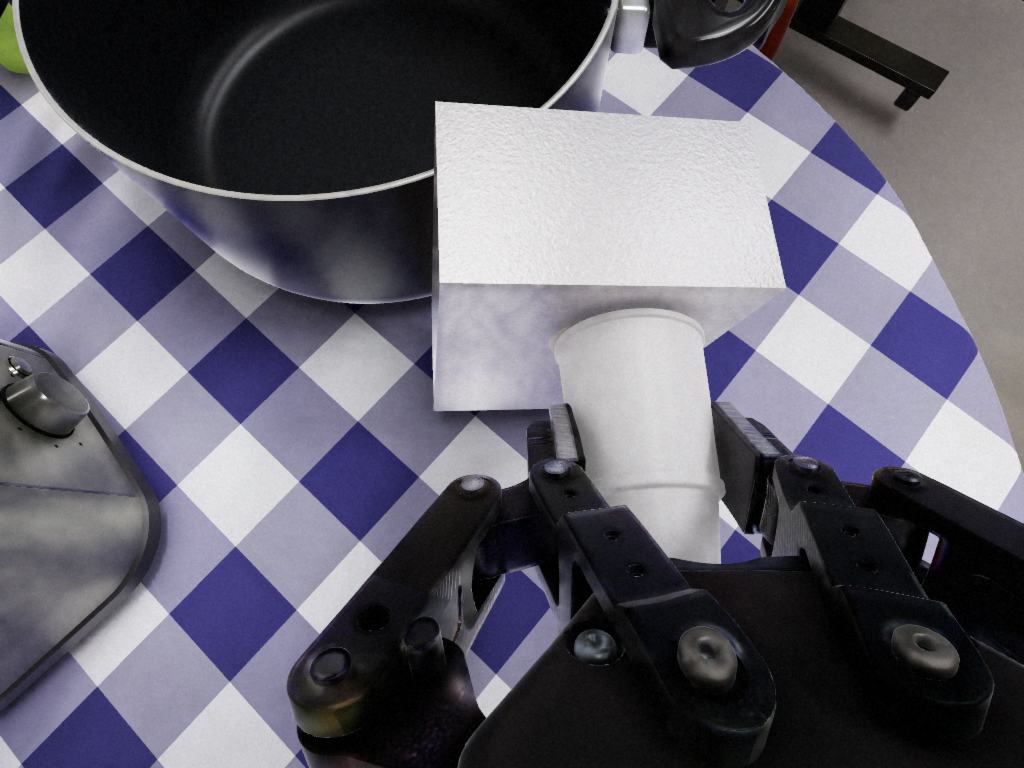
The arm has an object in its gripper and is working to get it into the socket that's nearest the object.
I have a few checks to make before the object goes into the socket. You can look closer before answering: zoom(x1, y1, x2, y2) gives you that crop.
zoom(420, 210, 800, 590)
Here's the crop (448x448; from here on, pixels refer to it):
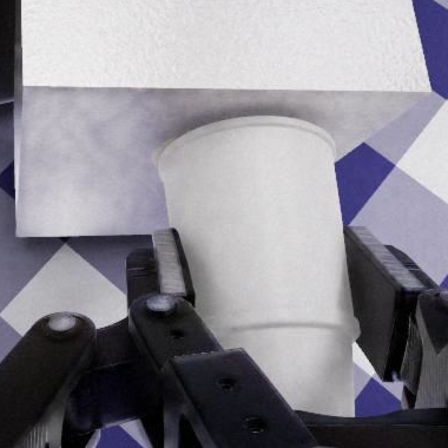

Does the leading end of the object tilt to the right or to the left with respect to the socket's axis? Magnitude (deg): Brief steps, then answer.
Leading end at [244, 160]
50 mm back along its center line: [268, 347]
If it were straight, that would be at [269, 351]
The difference has a component of 0.3 px to the left
At about 4.28 px/mm, that's 0.3 / 4.28 = 0.1 mm
Its tail end leans asin(0.1 / 50) = 0° that way
Final answer: 0°

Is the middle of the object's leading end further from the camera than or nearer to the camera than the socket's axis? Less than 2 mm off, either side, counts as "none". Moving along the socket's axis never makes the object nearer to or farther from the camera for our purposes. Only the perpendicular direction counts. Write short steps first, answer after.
Leading end at [244, 160], socket at [238, 152]
Gap along the axis ≈ 5.2 mm
Pushed straight in, it lands at [242, 142]
Its miss has a component of 9.6 px nearer to the camera
Scale that way ≈ 1.26 px/mm
Offset = 9.6 / 1.26 = 7.6 mm
Final answer: nearer

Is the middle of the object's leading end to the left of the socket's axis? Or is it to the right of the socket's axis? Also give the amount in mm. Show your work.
Leading end at [244, 160], socket at [238, 152]
Gap along the axis ≈ 5.2 mm
Pushed straight in, it lands at [242, 142]
Its miss has a component of 5.7 px to the right
Scale that way ≈ 3.73 px/mm
Offset = 5.7 / 3.73 = 1.5 mm
Final answer: right, 1.5 mm

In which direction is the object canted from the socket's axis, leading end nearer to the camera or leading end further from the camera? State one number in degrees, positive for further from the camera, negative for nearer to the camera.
9

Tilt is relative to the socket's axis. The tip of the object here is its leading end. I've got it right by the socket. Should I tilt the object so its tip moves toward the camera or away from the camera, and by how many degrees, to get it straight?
Tip toward the camera, 9°
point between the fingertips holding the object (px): [252, 256]
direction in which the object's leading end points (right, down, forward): [-0.02, -0.91, 0.42]
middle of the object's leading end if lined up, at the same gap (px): [240, 169]
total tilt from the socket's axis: 9°
